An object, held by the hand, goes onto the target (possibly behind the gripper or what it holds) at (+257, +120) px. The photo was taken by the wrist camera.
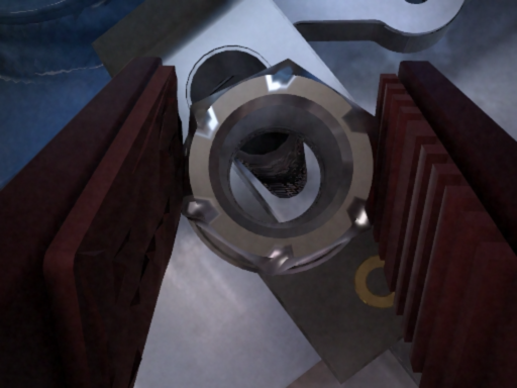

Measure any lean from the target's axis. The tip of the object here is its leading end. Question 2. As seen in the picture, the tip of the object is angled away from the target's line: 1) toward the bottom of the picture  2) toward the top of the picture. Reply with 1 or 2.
2

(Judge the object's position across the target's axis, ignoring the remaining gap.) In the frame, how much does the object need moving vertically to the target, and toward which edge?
11 mm, toward the top edge

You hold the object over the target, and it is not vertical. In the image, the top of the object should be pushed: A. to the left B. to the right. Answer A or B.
A

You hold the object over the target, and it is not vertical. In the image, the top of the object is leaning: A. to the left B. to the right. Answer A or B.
B

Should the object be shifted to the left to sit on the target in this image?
Yes
